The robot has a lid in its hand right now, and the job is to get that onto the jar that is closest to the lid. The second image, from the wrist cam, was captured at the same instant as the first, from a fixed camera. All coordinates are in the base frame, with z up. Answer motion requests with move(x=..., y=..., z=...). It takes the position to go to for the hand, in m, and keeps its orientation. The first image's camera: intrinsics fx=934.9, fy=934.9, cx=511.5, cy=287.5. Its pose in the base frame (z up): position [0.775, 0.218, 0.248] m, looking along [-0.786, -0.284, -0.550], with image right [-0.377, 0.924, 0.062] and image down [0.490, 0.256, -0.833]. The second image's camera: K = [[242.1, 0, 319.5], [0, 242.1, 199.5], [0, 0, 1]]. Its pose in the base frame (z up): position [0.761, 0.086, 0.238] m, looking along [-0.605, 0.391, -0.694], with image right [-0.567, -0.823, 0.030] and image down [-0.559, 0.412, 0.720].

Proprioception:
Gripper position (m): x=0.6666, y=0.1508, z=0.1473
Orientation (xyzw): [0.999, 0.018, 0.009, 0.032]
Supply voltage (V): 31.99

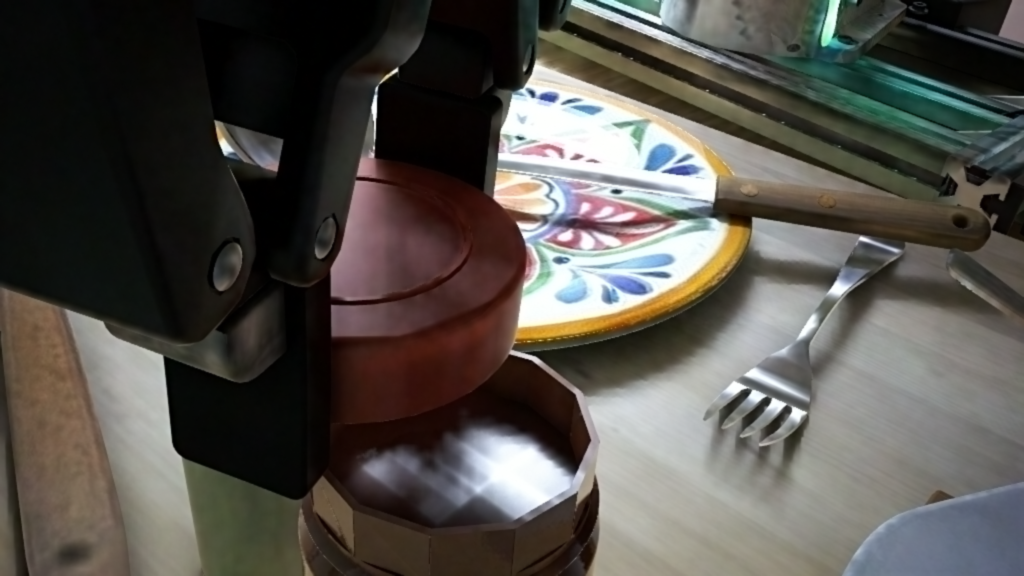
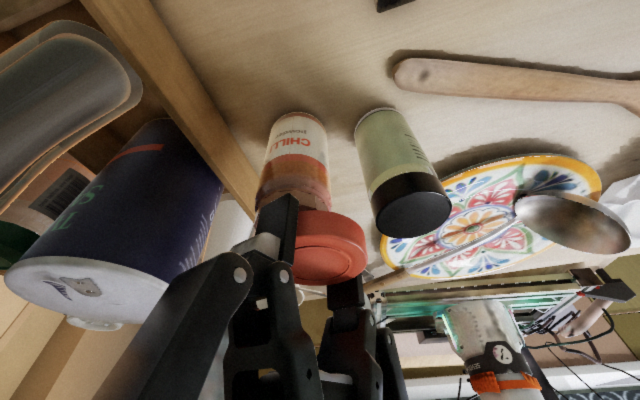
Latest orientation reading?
[0.999, 0.018, 0.009, 0.032]
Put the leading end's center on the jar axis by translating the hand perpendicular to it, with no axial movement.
move(x=0.6660, y=0.1698, z=0.1473)
